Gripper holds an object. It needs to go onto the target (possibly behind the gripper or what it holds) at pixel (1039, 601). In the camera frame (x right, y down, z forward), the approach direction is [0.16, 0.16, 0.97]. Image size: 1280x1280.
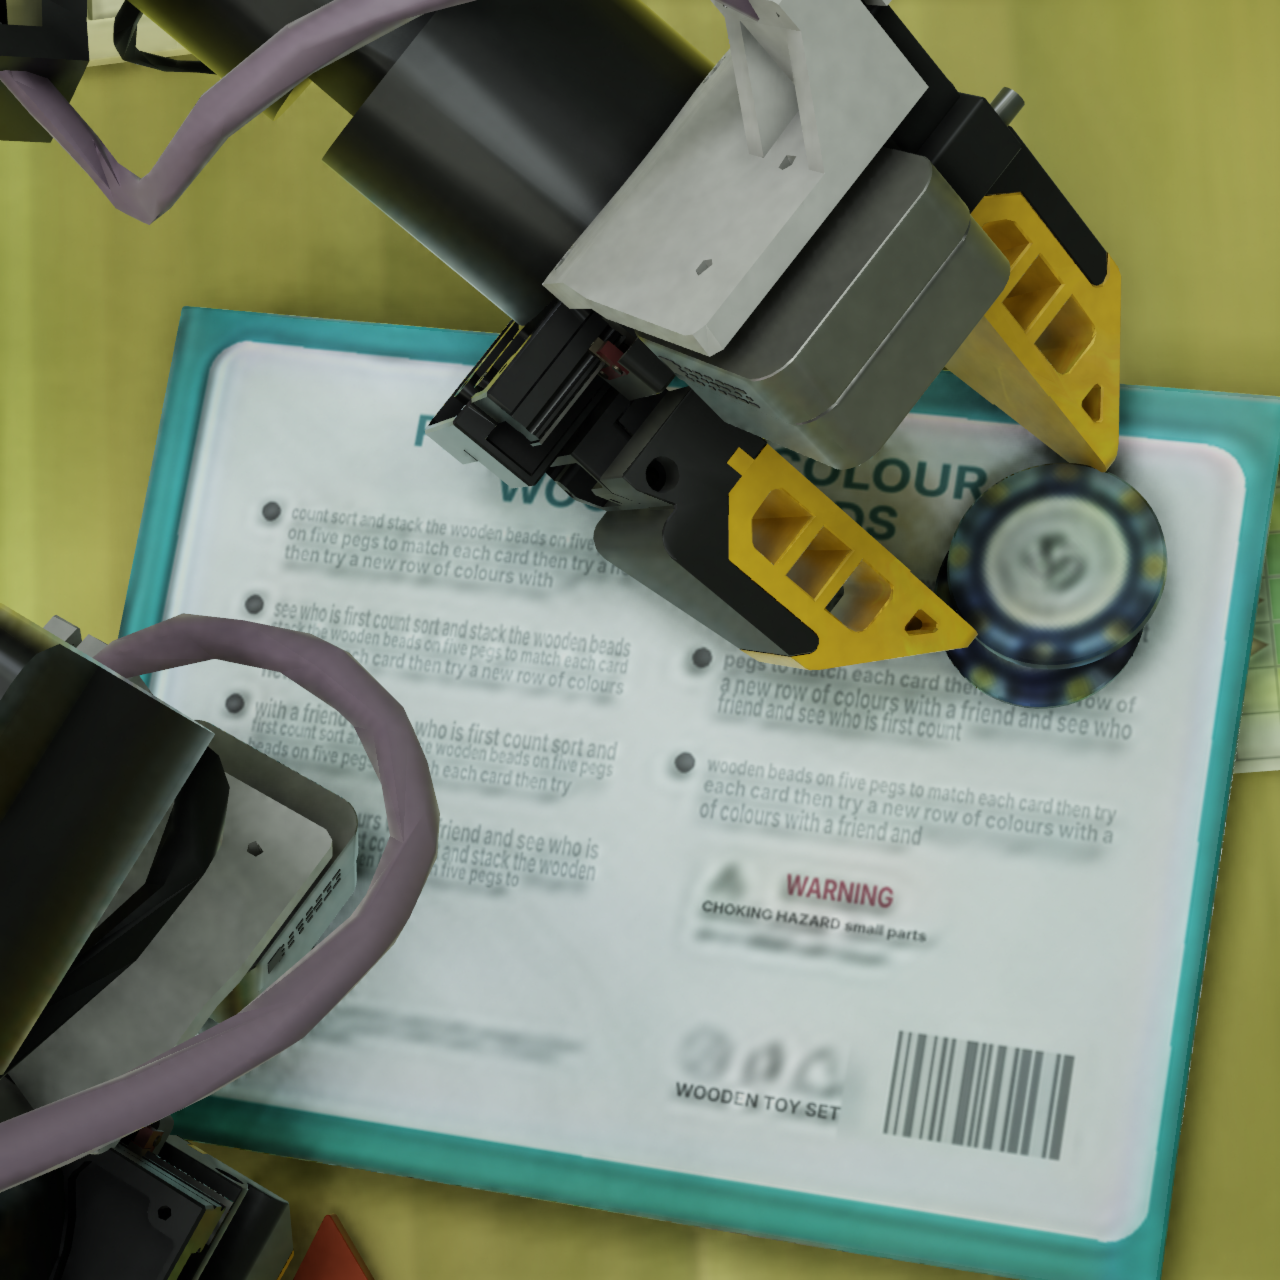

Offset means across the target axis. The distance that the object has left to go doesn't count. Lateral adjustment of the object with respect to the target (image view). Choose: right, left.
Left
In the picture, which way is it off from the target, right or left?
right
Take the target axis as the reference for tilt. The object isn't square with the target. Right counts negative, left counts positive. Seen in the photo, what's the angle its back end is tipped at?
8°
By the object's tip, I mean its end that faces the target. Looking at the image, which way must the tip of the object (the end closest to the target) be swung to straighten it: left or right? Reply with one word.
left
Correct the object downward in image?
Yes
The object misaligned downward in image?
No
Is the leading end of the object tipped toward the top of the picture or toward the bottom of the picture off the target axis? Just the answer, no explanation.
down
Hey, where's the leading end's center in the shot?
[1057, 568]
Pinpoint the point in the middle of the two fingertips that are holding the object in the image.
[1034, 550]
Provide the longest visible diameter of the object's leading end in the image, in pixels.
220
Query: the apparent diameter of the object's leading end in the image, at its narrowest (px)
198
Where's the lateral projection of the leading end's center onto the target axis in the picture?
[1038, 588]
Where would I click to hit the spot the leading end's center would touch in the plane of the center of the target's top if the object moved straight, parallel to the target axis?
[1057, 582]
